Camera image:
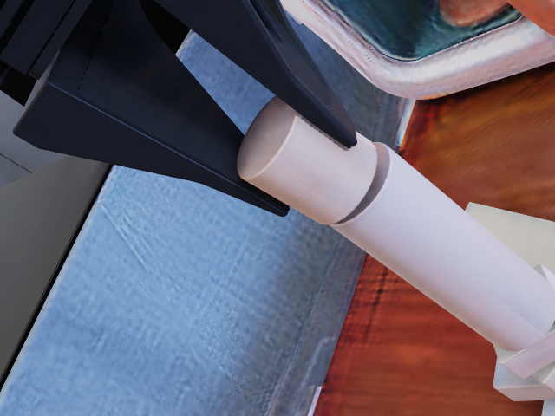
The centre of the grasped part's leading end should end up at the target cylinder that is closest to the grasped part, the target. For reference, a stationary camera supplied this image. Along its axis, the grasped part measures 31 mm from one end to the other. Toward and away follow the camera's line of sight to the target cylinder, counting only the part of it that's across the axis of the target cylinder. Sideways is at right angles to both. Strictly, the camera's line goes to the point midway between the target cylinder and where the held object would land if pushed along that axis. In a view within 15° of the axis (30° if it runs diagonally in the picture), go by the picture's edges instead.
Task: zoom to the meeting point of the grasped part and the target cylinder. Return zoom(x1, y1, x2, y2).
zoom(250, 70, 480, 300)
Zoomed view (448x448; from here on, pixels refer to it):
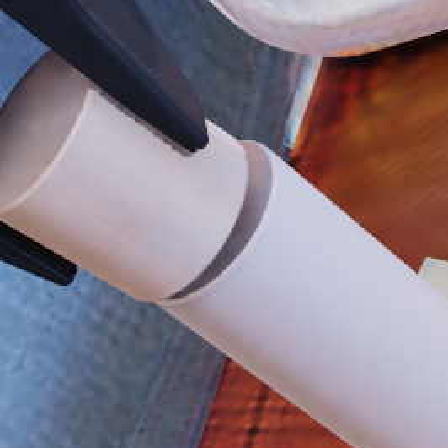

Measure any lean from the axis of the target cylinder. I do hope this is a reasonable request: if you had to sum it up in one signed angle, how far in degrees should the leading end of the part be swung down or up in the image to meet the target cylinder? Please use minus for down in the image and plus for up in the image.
-5°

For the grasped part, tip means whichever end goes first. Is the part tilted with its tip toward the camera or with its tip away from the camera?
It's tilted 2° with its tip toward the camera.

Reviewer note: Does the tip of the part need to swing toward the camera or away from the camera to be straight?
The tip needs to swing 2° away from the camera.

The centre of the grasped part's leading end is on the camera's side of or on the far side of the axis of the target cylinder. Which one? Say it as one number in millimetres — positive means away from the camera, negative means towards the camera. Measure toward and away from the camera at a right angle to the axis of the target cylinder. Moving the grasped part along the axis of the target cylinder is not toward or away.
-1

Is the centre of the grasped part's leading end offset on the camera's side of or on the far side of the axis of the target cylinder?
Camera's side

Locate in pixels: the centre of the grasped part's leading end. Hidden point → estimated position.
(185, 219)

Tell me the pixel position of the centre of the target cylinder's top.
(201, 218)

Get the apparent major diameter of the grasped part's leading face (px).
188

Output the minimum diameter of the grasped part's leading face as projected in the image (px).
91

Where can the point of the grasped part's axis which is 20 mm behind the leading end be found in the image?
(86, 158)

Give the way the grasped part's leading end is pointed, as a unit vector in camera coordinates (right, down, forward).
[0.79, 0.44, 0.43]

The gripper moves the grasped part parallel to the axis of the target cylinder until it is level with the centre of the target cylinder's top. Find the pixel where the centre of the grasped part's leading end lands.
(198, 228)

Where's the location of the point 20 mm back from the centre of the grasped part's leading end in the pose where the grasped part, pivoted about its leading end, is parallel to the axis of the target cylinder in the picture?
(94, 150)
